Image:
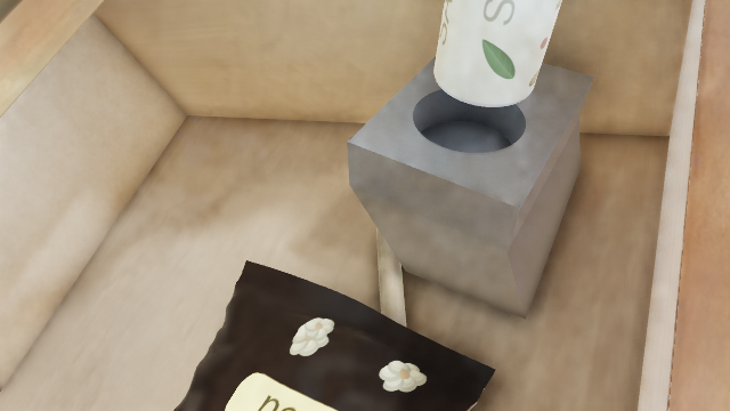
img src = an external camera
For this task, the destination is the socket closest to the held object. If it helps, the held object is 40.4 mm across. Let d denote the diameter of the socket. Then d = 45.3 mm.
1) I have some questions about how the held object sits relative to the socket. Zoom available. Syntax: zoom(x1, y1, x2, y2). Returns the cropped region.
zoom(400, 0, 640, 240)
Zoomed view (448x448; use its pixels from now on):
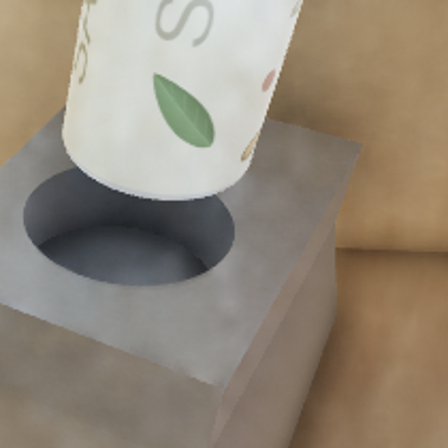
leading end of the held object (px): [153, 150]
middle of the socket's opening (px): [127, 219]
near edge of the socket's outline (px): [115, 284]
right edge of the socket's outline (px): [234, 233]
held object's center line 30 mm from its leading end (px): [185, 16]
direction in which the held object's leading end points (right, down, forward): [-0.03, 0.68, 0.73]
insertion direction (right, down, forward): [0.02, 0.70, 0.72]
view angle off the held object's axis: 59°
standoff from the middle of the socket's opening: 9.6 mm
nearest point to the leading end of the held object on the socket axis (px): [133, 181]
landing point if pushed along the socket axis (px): [147, 187]

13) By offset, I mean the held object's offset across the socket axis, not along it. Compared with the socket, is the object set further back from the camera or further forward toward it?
Further back
